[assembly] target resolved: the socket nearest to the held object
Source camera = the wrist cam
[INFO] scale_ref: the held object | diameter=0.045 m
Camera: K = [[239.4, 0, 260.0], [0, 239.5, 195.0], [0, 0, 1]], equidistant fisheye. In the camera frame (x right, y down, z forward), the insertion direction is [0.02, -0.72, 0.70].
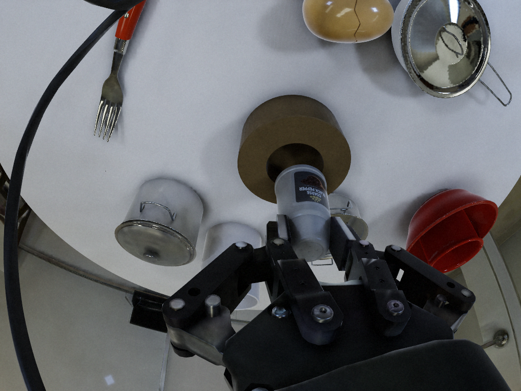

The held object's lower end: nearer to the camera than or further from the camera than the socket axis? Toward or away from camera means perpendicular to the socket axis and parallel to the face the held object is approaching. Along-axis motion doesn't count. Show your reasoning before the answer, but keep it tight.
Leading end at (300, 185), socket at (295, 167)
Gap along the axis ≈ 5.2 mm
Pushed straight in, it lands at (299, 181)
Its miss has a component of 14.7 px further from the camera
Scale that way ≈ 0.87 px/mm
Offset = 14.7 / 0.87 = 16.9 mm
Final answer: further

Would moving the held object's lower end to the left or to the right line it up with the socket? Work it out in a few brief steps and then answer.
Leading end at (300, 185), socket at (295, 167)
Gap along the axis ≈ 5.2 mm
Pushed straight in, it lands at (299, 181)
Its miss has a component of 2.6 px to the right
Scale that way ≈ 1.16 px/mm
Offset = 2.6 / 1.16 = 2.2 mm
Final answer: left

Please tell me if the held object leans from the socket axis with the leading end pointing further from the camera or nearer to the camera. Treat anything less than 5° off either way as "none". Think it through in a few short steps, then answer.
If it were straight, the held object would be seen about 44° from end-on
It's seen about 37° from end-on
Its tail end leans 44 - 37 = 7° nearer to the camera, so its leading end points further from the camera
Final answer: further

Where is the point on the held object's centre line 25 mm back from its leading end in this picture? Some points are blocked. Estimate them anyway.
(302, 204)

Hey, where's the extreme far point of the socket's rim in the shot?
(298, 188)

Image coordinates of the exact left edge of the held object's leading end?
(274, 189)

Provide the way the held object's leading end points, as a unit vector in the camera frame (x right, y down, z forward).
[0.05, -0.63, 0.78]

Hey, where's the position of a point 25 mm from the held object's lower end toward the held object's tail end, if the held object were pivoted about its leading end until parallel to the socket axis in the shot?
(303, 207)

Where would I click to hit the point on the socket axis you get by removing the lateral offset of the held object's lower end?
(295, 171)
